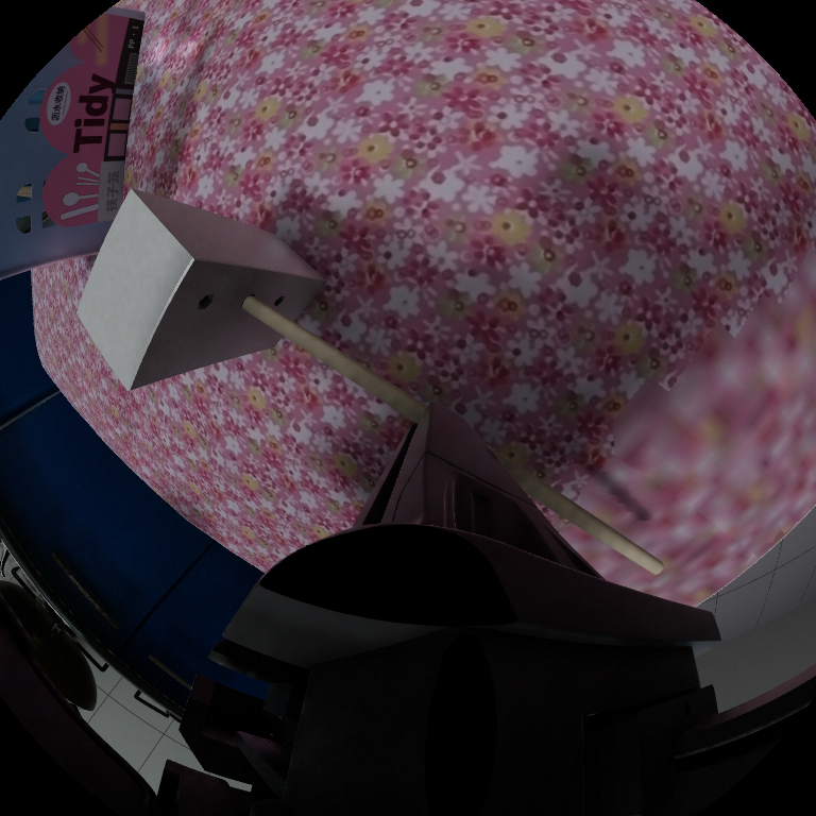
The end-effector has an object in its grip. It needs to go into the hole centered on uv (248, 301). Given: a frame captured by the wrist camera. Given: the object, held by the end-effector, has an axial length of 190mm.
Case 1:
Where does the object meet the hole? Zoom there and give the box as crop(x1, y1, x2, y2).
crop(200, 260, 340, 400)
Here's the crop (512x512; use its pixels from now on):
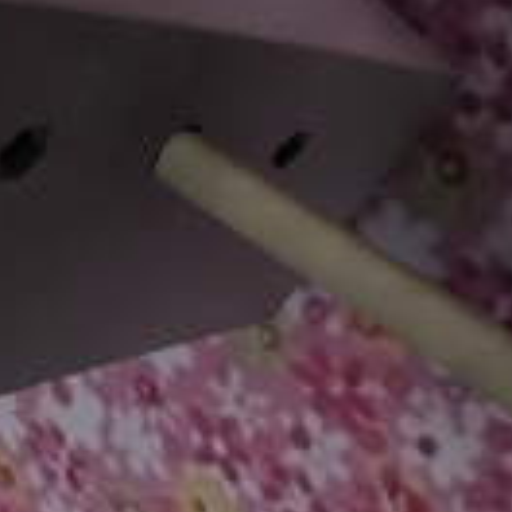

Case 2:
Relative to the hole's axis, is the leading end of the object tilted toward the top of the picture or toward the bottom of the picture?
down

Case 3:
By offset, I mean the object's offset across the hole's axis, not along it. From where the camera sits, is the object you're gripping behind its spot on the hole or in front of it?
In front

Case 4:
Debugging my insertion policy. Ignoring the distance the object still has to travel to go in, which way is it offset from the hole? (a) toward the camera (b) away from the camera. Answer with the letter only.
a
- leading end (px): [171, 151]
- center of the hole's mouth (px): [176, 150]
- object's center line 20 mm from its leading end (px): [378, 286]
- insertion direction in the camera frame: [-0.72, -0.69, -0.12]
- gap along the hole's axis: 3.2 mm
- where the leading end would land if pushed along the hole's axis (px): [146, 125]
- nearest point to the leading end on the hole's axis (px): [200, 175]
